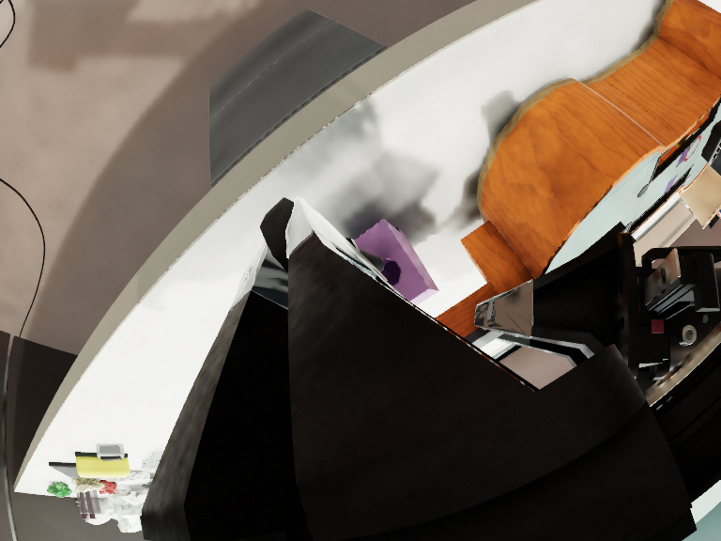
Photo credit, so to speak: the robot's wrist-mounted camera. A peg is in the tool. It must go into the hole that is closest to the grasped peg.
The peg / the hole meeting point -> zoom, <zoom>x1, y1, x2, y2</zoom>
<zoom>340, 220, 440, 320</zoom>
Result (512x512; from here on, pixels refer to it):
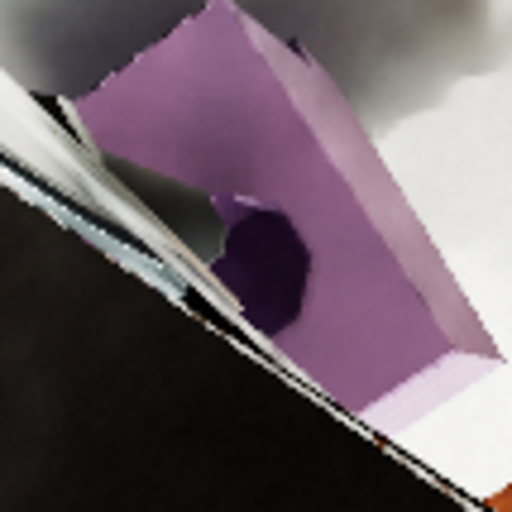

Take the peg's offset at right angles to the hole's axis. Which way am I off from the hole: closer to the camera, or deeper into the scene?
Deeper into the scene.

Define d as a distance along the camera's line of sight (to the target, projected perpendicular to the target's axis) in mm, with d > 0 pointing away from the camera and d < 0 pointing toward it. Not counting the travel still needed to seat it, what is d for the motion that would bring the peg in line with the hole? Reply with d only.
-3
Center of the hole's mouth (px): (233, 272)
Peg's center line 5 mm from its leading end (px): (174, 229)
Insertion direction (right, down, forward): [0.36, 0.08, 0.93]
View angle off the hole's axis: 17°
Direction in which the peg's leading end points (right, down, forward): [0.45, 0.12, 0.89]
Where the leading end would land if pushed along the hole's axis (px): (207, 240)
